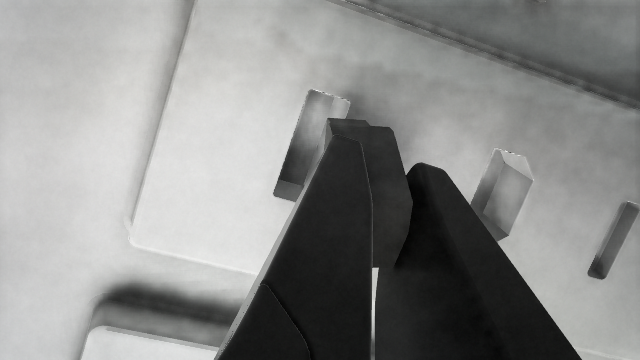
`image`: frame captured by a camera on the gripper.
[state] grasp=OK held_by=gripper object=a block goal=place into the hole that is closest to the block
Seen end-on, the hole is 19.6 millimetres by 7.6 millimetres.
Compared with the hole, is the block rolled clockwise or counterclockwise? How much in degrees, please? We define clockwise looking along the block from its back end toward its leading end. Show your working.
Across its leading end, its midline runs from (321, 171) to (359, 173)
Matched to the hole, that would run from (322, 166) to (358, 177)
So it's rolled about 14° counterclockwise
=> counterclockwise, 14 deg

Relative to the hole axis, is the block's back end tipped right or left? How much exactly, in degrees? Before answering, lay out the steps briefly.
Leading end at (340, 172)
20 mm back along its center line: (365, 217)
If it were straight, that would be at (371, 216)
The difference has a component of 6.0 px left
At about 6.97 px/mm, that's 6.0 / 6.97 = 0.9 mm
Its back end leans asin(0.9 / 20) = 3° that way, so its leading end points right
=> left, 3 deg

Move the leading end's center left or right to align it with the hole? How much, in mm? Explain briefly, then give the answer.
Leading end at (340, 172), hole at (311, 149)
Gap along the axis ≈ 3.0 mm
Pushed straight in, it lands at (337, 166)
Its miss has a component of 25.6 px right
Scale that way ≈ 5.75 px/mm
Offset = 25.6 / 5.75 = 4.5 mm
=> left, 4.5 mm

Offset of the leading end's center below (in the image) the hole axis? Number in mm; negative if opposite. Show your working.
Leading end at (340, 172), hole at (311, 149)
Gap along the axis ≈ 3.0 mm
Pushed straight in, it lands at (337, 166)
Its miss has a component of 19.1 px down in the image
Scale that way ≈ 5.6 px/mm
Offset = 19.1 / 5.6 = 3.4 mm
=> +3.4

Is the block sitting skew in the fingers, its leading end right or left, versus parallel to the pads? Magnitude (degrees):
0 deg

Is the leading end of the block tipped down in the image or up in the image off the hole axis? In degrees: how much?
0 deg

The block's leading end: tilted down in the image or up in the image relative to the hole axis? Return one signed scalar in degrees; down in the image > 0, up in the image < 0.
0

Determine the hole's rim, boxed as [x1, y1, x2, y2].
[272, 88, 351, 206]

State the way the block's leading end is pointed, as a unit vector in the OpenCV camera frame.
[-0.14, -0.33, 0.93]

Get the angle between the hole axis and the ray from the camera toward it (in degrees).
19 deg

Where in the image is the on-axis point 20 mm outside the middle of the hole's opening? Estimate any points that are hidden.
(336, 188)

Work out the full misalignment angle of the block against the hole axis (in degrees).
2 deg
